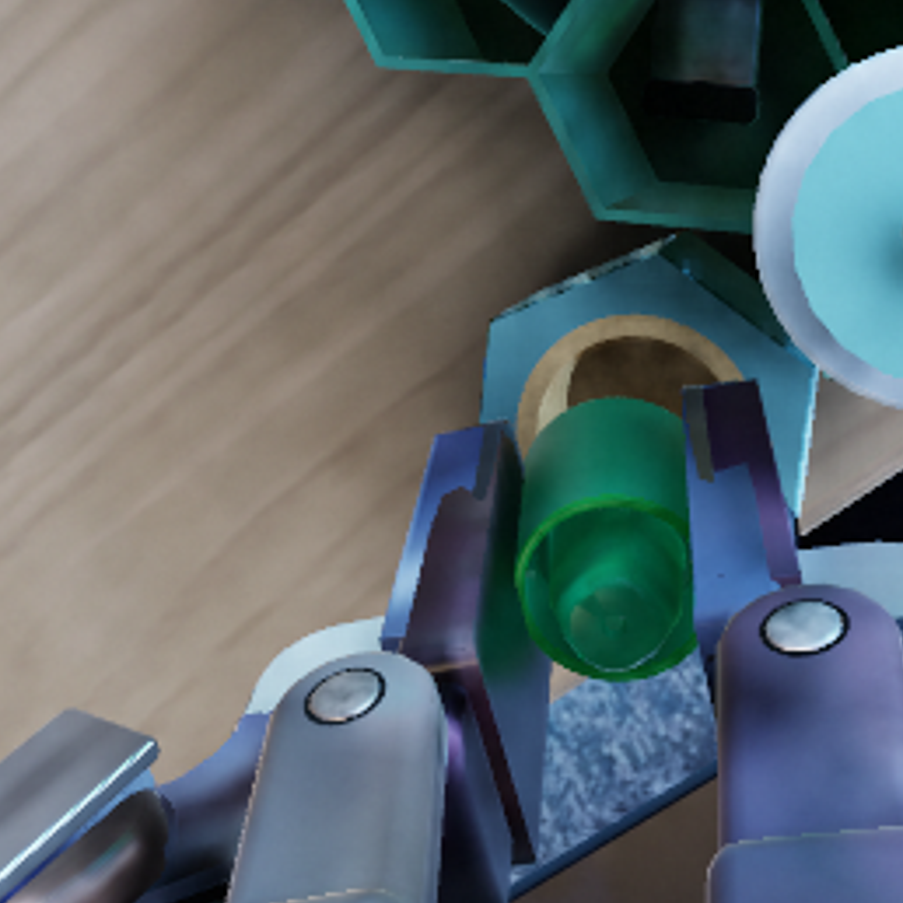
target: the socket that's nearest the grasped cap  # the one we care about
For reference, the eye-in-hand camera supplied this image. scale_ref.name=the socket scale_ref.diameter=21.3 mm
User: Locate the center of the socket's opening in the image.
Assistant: (636, 437)
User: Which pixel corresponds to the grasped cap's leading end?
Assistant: (618, 488)
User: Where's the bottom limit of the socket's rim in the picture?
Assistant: (635, 536)
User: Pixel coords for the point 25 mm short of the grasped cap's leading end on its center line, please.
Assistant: (614, 616)
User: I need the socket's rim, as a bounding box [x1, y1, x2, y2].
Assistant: [537, 336, 739, 536]
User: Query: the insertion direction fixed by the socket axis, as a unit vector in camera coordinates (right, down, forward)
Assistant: [0.25, -0.07, 0.97]
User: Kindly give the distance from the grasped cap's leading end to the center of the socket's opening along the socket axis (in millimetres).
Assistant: 11 mm
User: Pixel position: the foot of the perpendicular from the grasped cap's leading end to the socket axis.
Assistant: (618, 462)
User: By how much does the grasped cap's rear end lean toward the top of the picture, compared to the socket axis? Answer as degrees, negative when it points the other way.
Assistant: -10.0
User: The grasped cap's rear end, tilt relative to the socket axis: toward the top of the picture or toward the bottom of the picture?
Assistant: Down
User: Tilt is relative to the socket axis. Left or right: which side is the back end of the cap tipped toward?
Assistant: Right
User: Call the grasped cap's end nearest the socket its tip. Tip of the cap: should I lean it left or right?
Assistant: Right.
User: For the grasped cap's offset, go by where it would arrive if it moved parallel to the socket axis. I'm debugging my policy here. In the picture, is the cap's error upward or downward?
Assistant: Downward
